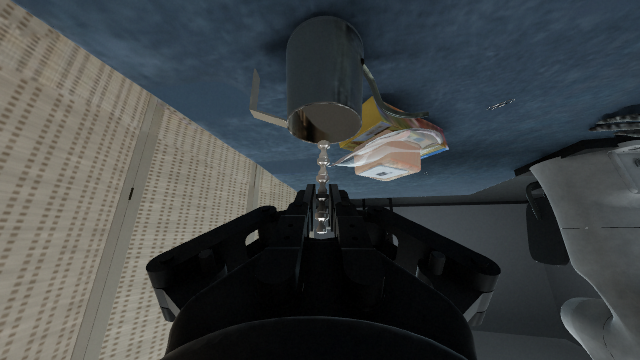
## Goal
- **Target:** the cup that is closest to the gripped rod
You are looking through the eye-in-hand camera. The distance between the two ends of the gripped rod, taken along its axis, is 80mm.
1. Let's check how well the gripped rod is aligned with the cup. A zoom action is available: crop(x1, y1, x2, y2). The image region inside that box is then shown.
crop(220, 40, 370, 190)
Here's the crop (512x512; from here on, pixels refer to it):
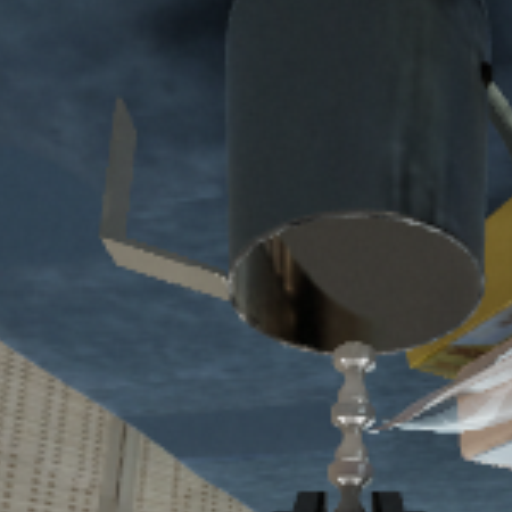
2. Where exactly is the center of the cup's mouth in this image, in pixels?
[355, 298]
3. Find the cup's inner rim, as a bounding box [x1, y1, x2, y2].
[232, 218, 480, 354]
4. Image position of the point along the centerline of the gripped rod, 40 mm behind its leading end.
[351, 495]
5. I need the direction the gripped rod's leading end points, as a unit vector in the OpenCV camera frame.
[0.03, -0.96, 0.27]
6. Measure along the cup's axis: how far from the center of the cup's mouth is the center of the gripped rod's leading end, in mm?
9.2 mm
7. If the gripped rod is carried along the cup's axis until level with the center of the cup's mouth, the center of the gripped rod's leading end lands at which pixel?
[354, 320]
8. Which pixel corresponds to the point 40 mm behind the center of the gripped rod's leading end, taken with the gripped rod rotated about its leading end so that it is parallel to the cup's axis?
[355, 495]
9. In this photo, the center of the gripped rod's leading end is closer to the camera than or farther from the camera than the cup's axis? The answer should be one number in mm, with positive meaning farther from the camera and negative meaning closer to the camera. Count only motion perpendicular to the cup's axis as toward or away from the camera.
11.1
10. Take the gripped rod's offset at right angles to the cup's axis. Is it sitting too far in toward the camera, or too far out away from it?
Too far out away from it
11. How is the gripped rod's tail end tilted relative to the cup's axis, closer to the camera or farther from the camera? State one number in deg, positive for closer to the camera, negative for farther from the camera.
-0.3
